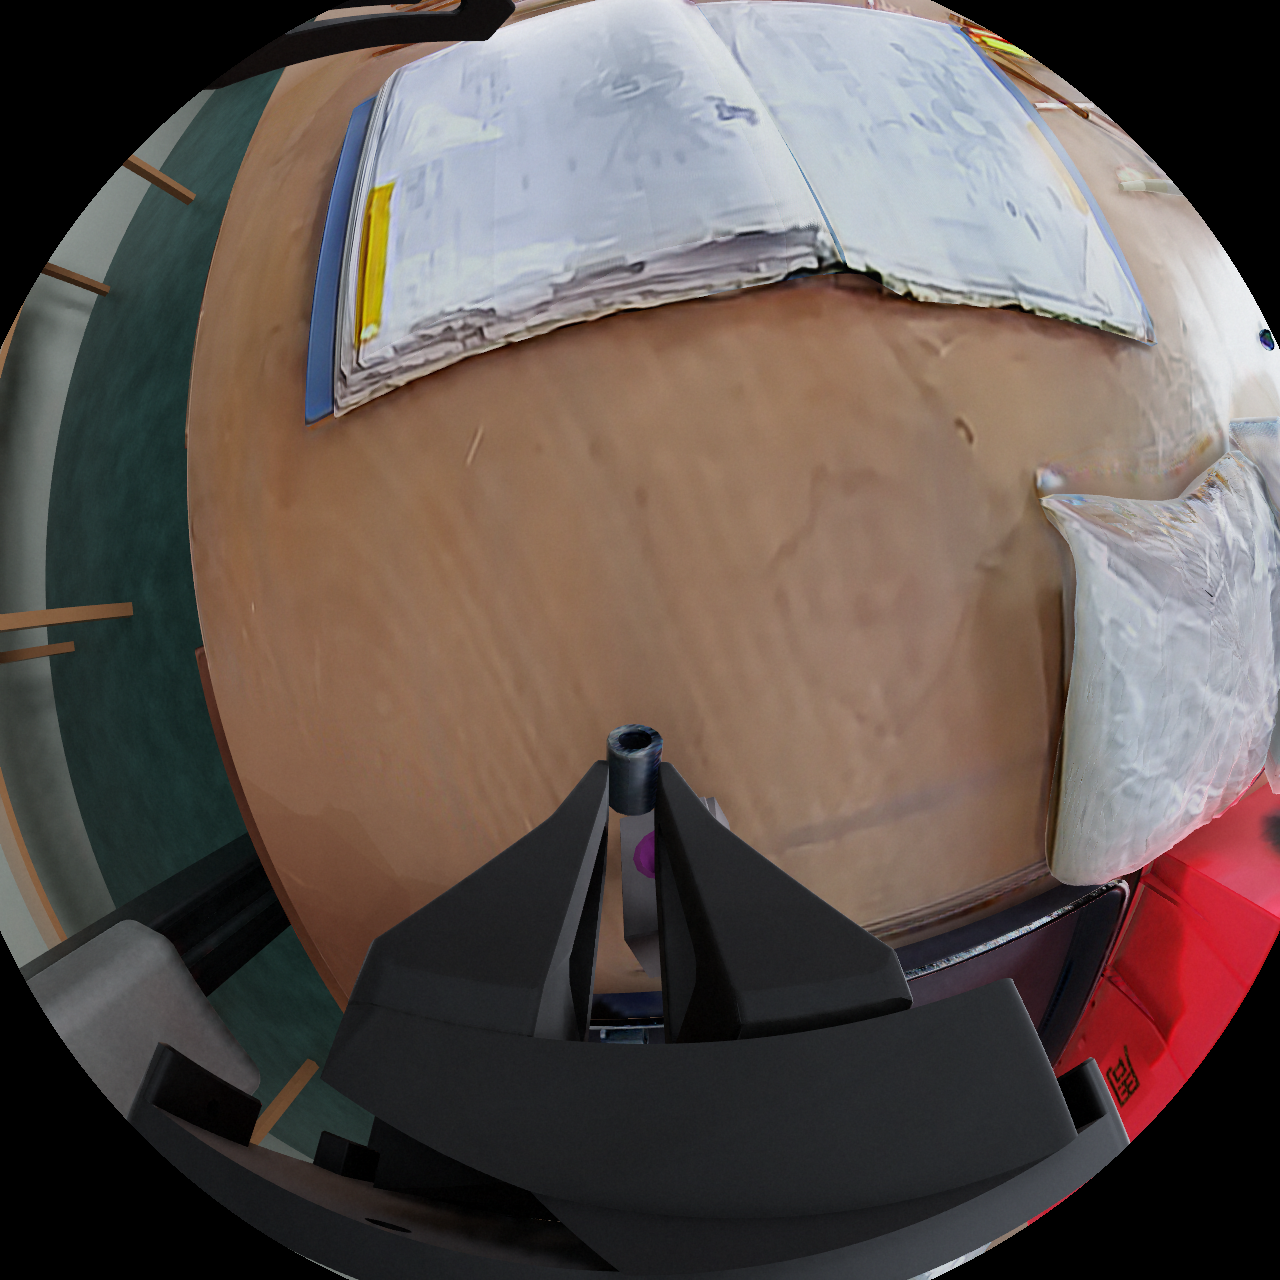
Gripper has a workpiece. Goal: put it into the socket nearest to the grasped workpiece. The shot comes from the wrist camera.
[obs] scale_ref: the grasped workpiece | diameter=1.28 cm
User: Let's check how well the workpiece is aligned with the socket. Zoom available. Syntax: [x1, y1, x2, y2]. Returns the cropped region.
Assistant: [530, 710, 740, 920]
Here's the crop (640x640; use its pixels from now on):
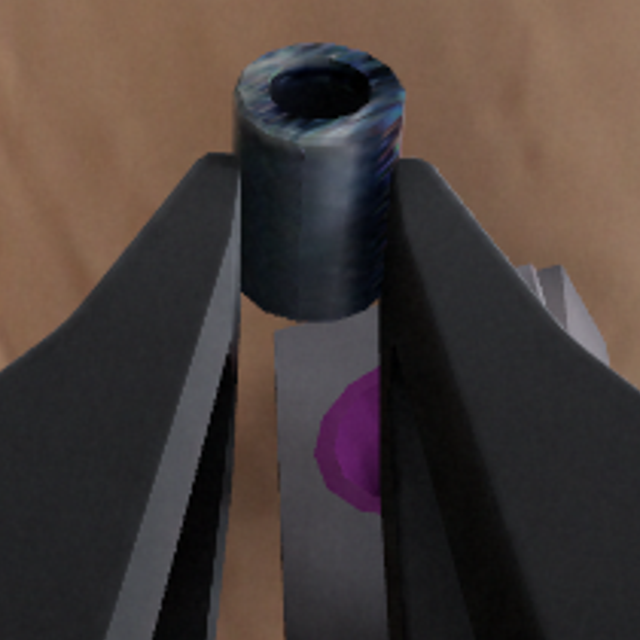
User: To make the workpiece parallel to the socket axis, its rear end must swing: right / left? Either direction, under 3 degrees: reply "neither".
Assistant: left
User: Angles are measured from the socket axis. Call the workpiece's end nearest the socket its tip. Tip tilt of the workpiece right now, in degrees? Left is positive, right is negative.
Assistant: +18°
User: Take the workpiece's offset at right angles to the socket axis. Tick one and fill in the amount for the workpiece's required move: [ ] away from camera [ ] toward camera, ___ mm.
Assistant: Toward camera, 1.9 mm
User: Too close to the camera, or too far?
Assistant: Too far.
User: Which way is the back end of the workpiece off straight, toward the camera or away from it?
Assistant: Toward the camera, by 6°.
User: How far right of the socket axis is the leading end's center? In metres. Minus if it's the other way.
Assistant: -0.0036
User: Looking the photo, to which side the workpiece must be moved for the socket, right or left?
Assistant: Right
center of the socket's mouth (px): (422, 428)
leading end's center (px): (311, 271)
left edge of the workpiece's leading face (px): (233, 282)
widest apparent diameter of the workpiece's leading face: 159 px
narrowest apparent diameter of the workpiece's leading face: 104 px
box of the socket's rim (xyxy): [334, 362, 512, 500]
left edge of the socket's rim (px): (336, 462)
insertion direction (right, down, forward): [0.28, 0.88, 0.37]
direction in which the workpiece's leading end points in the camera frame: [-0.04, 0.91, 0.41]
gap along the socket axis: 0.0201 m
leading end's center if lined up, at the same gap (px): (359, 268)
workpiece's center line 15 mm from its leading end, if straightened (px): (253, 129)
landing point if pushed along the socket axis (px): (378, 429)
